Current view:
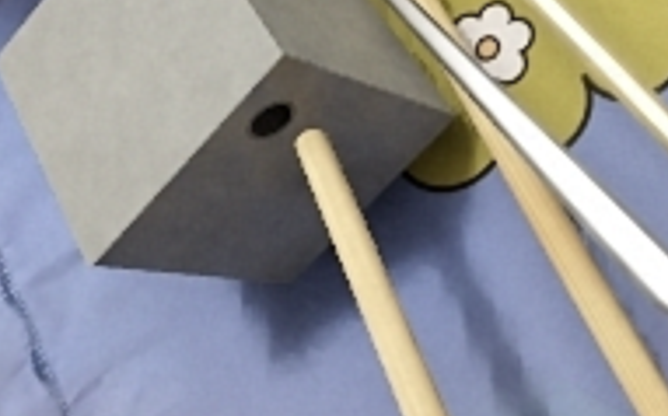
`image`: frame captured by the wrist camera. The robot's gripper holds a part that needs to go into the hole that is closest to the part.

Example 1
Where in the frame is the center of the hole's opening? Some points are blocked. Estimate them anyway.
[271, 120]
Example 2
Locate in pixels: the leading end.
[309, 136]
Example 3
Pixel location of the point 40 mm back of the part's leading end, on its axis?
[400, 355]
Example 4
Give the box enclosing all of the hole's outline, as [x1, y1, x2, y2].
[250, 104, 291, 136]
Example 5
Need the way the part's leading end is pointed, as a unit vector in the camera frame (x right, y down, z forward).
[-0.37, -0.76, 0.53]
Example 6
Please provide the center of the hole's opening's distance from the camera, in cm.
17.4 cm
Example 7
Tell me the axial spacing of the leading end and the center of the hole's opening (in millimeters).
3 mm
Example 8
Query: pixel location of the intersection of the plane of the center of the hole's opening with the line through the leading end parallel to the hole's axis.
[300, 123]
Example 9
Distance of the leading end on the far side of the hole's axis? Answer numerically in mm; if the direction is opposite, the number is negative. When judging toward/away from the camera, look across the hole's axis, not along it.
+5
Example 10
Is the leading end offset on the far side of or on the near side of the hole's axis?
Far side
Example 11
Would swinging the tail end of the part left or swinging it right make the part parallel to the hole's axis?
Right
